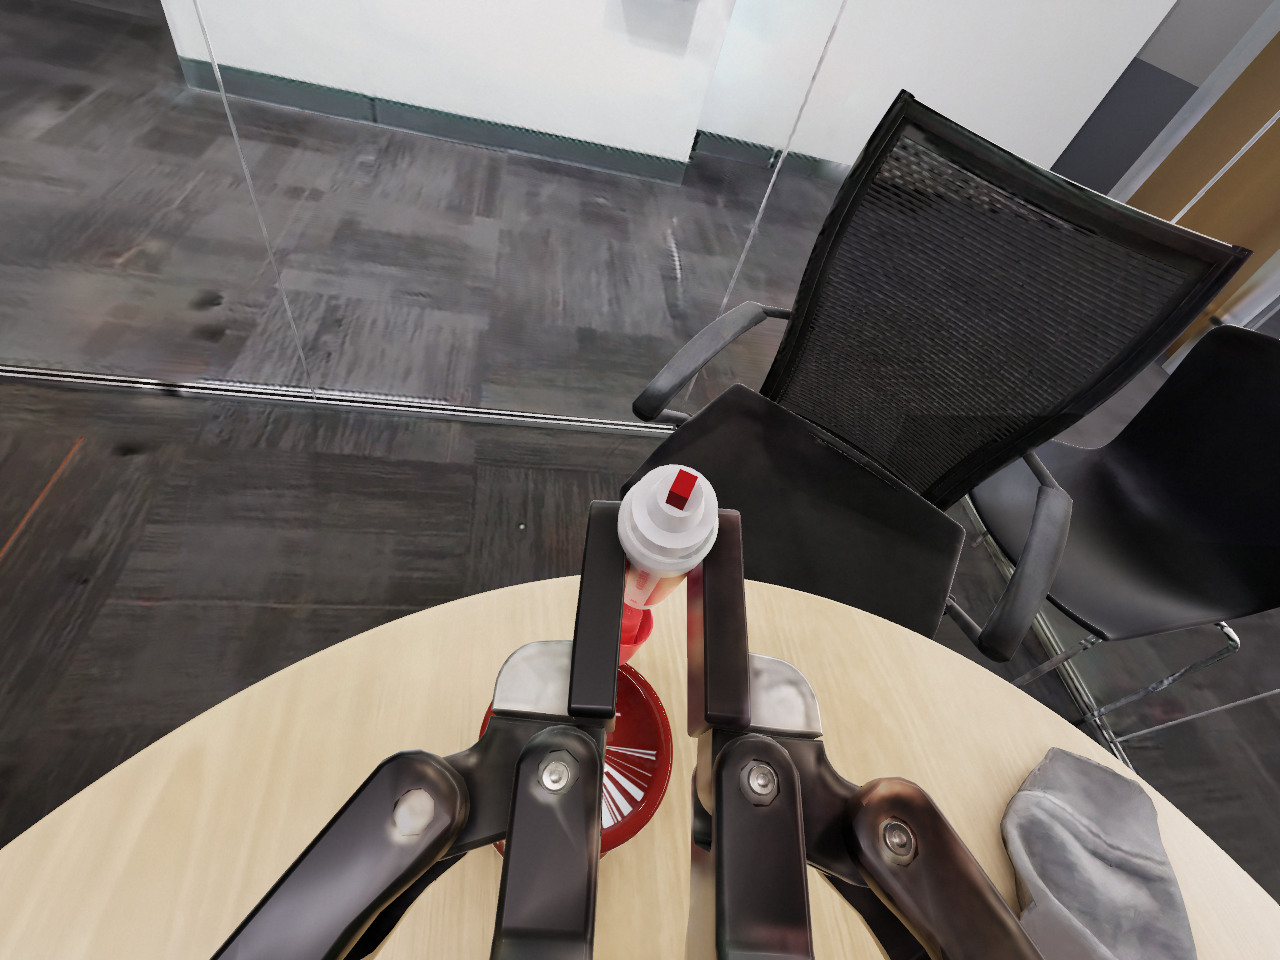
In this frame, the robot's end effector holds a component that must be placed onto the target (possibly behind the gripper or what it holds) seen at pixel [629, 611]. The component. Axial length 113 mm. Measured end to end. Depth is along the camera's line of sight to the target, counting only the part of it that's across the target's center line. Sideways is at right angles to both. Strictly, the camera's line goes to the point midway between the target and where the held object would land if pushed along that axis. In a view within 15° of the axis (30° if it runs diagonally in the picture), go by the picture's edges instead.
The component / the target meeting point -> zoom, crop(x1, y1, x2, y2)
crop(550, 490, 730, 670)
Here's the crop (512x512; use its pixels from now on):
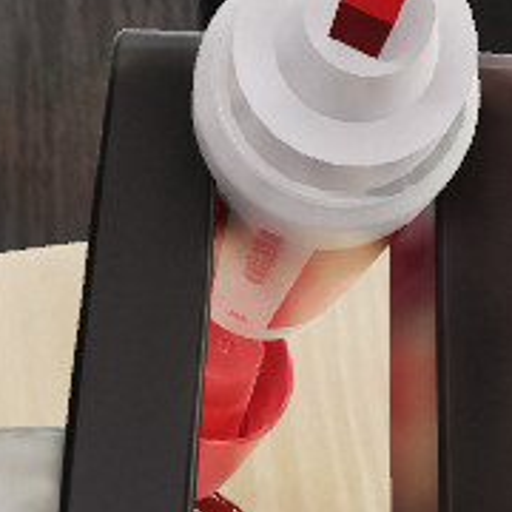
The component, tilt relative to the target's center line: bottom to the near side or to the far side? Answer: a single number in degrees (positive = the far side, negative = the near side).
25
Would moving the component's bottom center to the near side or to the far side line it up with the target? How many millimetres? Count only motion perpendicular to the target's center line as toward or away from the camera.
9 mm to the near side
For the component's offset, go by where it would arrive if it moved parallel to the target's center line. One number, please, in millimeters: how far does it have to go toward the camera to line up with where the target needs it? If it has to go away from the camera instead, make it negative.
+9 mm
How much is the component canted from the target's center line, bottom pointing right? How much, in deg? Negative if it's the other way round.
0
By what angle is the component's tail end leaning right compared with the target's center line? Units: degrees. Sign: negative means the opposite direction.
0
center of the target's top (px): [225, 345]
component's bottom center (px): [264, 258]
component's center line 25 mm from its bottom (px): [276, 229]
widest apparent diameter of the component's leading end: 163 px
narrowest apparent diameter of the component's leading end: 160 px
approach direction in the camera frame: [-0.22, 0.63, 0.75]
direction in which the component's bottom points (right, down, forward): [-0.04, 0.29, 0.96]
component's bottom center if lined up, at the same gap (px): [237, 319]
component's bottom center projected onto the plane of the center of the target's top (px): [253, 284]
